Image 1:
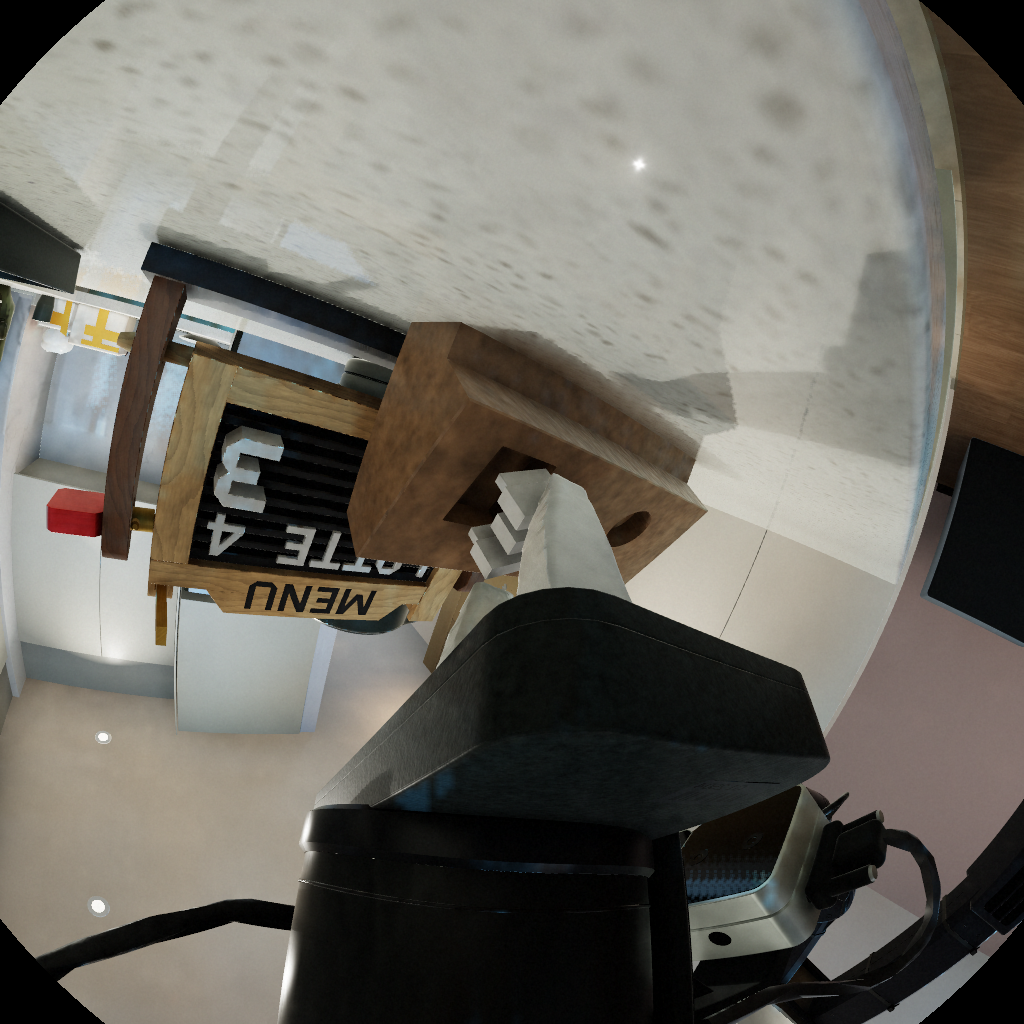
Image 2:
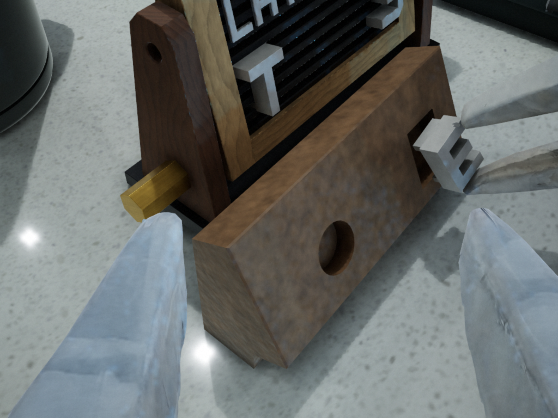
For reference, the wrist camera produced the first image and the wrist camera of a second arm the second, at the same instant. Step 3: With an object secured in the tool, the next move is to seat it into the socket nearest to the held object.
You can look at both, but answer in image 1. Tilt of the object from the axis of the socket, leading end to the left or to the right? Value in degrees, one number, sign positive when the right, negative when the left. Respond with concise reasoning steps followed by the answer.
Leading end at [505, 501]
10 mm back along its center line: [521, 526]
If it were straight, that would be at [517, 525]
The difference has a component of 3.1 px to the right
At about 3.33 px/mm, that's 3.1 / 3.33 = 0.9 mm
Its tail end leans asin(0.9 / 10) = 5° that way, so its leading end points to the left
=> -5
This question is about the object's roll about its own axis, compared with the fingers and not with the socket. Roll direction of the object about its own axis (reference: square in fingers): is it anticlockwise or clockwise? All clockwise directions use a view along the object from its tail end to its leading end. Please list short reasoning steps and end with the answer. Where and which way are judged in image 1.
Across its leading end, its midline runs from [481, 505] to [527, 498]
Square in the fingers, that would run from [483, 502] to [525, 501]
So it's rolled about 9° anticlockwise
=> Anticlockwise
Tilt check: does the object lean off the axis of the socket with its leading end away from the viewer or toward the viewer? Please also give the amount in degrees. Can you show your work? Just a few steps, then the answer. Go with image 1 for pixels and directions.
If it were straight, the object would be seen about 54° from end-on
It's seen about 61° from end-on
Its tail end leans 61 - 54 = 7° away from the viewer, so its leading end points toward the viewer
=> Toward, 7°
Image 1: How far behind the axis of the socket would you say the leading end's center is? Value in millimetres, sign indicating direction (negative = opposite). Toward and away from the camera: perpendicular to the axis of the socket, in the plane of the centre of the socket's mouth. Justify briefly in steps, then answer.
Image 1: leading end at [505, 501], socket at [500, 493]
Image 2: leading end at [433, 150], socket at [427, 149]
Let g be the gap along the axis, d the offset away from image 1's camera, and s the offset to the right in image 1
s ≈ 0.4 mm
In image 1 it looks 3.2 mm out along the axis: 0.79 g + 0.61 d = 3.2
In image 2 it looks 2.8 mm out along the axis: 0.85 g - 0.52 d + 0.01 s = 2.8
Solving: g = 3.6 mm, d = 0.6 mm
=> 0.6
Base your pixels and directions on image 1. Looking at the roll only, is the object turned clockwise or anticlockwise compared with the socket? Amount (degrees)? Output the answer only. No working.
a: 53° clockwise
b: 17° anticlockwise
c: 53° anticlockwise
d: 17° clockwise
b
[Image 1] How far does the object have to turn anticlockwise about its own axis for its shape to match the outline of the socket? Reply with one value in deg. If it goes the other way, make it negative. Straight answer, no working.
-17
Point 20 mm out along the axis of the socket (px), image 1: [524, 541]
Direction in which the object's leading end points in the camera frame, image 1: [-0.48, -0.74, 0.46]
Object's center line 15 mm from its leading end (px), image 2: [458, 155]
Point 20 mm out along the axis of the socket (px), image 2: [464, 151]
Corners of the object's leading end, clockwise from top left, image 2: [432, 117], [453, 154], [434, 181], [412, 145]
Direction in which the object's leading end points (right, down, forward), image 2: [-0.61, -0.23, 0.76]
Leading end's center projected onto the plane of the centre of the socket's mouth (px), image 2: [426, 149]
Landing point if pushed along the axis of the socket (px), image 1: [501, 493]
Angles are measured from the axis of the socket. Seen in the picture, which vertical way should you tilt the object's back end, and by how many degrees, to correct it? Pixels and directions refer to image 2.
Up, 6°
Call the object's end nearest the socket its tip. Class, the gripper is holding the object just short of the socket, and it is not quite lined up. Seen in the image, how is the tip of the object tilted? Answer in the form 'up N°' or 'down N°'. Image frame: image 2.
up 6°
